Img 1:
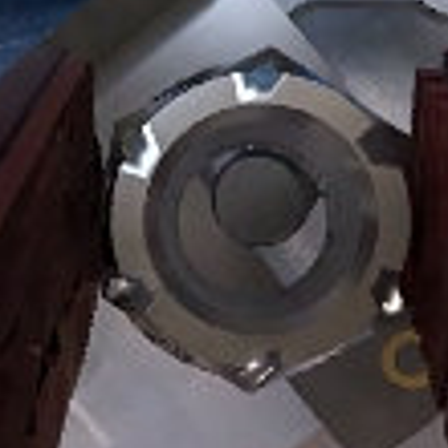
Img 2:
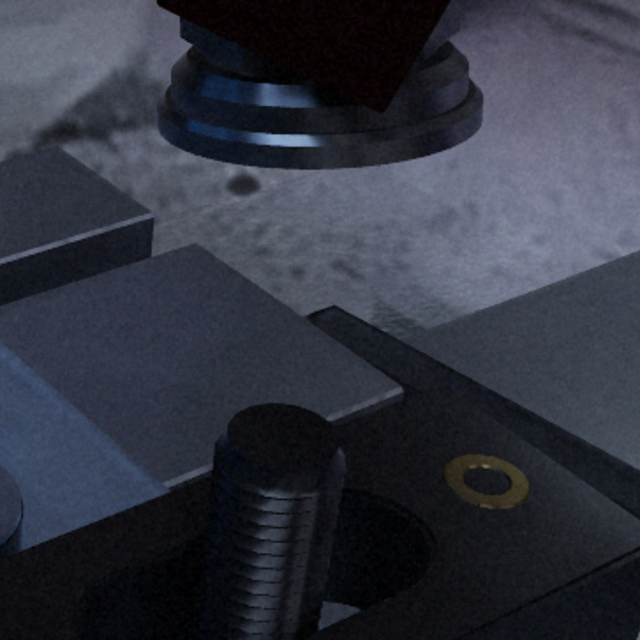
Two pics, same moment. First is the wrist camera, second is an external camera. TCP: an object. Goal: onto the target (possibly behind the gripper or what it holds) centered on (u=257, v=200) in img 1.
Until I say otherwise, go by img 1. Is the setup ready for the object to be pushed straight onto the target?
No. Tilt the object's back end 8.6 deg to the left and 6.3 deg toward the bottom of the picture, pivoting on its leading end. Shift the object 3.9 mm to the left. Then guide it straight on.
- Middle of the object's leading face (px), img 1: (252, 221)
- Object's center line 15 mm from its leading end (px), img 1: (257, 220)
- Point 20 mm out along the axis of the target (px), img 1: (238, 212)
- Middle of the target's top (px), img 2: (283, 435)
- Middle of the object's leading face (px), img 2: (317, 118)
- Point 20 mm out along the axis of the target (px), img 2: (305, 281)
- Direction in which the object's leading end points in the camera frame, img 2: [0.06, 0.90, 0.43]
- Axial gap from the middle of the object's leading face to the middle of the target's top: 36.6 mm
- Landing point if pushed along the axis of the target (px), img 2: (276, 415)
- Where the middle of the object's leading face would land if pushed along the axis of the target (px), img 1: (284, 195)
